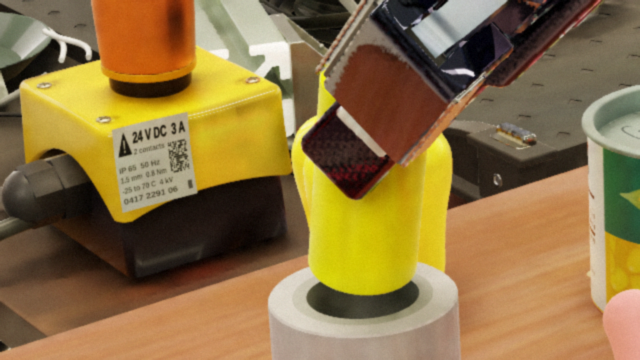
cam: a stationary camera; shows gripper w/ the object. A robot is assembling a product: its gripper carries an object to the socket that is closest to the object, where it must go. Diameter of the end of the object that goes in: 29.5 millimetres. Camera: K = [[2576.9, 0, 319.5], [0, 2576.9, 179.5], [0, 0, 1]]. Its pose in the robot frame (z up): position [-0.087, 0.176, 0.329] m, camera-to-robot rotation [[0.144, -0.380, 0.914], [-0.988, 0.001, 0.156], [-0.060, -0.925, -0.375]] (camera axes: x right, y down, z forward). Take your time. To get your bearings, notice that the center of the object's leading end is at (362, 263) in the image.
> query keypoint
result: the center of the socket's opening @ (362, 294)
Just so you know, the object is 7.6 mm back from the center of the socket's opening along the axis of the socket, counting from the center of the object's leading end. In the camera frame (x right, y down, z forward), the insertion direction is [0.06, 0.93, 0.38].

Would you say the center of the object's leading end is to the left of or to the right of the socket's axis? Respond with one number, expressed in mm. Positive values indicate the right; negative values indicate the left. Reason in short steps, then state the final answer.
Lower end at (362, 263), socket at (362, 294)
Gap along the axis ≈ 7.6 mm
Pushed straight in, it lands at (364, 289)
Its miss has a component of 1.6 px to the right
Scale that way ≈ 3.71 px/mm
Offset = 1.6 / 3.71 = 0.4 mm
Answer: 0.4
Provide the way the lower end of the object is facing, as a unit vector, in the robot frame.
[0.18, 0.13, -0.97]
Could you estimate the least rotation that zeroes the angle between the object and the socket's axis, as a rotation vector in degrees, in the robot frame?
[-8, 10, 0]
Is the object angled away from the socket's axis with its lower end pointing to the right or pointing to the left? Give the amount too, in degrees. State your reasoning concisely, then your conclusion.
Lower end at (362, 263)
20 mm back along its center line: (366, 202)
If it were straight, that would be at (358, 195)
The difference has a component of 7.9 px to the right
At about 3.76 px/mm, that's 7.9 / 3.76 = 2.1 mm
Its top leans asin(2.1 / 20) = 6° that way, so its lower end points to the left
Answer: 6° left
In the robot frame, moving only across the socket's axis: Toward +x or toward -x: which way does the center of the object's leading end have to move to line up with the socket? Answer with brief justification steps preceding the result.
Move to the right ≈ -0.4 mm, along [0.15, -0.99, 0.00]
Move further from the camera ≈ -3.2 mm, along [0.99, 0.15, 0.00]
x: -0.4 × 0.15 + -3.2 × 0.99 = -3.2 mm
Answer: -x
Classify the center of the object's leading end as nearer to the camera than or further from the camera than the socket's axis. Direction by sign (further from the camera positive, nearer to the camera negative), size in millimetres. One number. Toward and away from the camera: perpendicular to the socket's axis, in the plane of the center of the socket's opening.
3.2
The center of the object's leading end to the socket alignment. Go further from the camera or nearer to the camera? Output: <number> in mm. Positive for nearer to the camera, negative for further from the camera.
3.2
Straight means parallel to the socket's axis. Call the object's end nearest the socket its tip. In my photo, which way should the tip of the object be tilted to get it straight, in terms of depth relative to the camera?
Toward the camera
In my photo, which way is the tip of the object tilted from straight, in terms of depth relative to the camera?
Away from the camera
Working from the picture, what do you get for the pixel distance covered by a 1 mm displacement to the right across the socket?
3.7
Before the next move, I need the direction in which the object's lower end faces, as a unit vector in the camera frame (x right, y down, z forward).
[-0.05, 0.83, 0.55]
